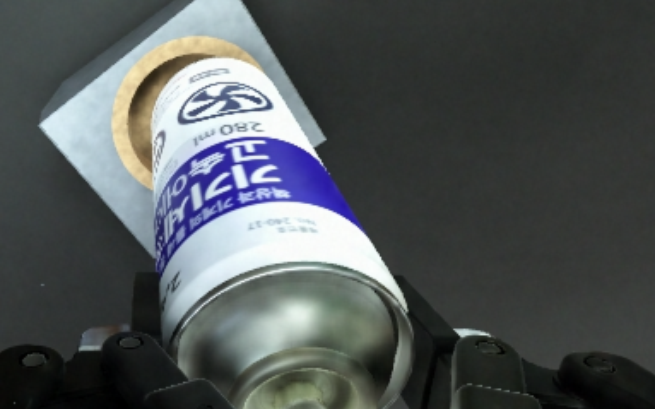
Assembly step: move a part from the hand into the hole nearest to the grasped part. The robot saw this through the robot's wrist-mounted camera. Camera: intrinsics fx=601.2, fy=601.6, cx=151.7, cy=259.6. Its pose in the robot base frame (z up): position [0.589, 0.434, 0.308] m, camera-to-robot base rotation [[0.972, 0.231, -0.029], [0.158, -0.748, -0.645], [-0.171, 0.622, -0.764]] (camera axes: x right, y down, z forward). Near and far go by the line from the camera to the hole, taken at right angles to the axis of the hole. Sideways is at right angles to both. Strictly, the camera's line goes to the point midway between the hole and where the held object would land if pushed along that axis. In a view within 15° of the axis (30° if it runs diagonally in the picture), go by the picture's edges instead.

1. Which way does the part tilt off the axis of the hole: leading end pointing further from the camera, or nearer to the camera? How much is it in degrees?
1° nearer
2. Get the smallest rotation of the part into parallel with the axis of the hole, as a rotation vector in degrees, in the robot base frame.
[-4, 3, 0]
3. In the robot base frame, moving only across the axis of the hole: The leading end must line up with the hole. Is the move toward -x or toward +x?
-x
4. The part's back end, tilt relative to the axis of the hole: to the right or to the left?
Left
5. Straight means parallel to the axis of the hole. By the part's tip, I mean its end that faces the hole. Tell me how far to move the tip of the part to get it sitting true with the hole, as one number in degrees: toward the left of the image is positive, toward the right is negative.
5°
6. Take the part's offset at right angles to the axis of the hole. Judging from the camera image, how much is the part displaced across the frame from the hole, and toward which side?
9.3 mm toward the right
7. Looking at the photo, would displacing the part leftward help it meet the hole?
Yes
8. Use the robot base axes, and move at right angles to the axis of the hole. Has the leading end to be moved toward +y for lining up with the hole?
No
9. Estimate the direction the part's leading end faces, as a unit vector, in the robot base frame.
[-0.16, -0.14, -0.98]
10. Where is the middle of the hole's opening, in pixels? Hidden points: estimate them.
[194, 123]
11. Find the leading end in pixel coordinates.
[216, 121]
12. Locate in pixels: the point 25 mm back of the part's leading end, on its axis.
[221, 141]
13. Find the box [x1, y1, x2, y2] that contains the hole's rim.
[127, 53, 260, 185]
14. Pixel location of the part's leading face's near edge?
[186, 66]
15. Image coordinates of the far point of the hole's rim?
[224, 176]
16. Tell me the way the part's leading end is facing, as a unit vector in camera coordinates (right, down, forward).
[-0.01, -0.54, 0.84]
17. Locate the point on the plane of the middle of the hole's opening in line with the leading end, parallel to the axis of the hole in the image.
[212, 115]
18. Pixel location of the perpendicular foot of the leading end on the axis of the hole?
[197, 128]
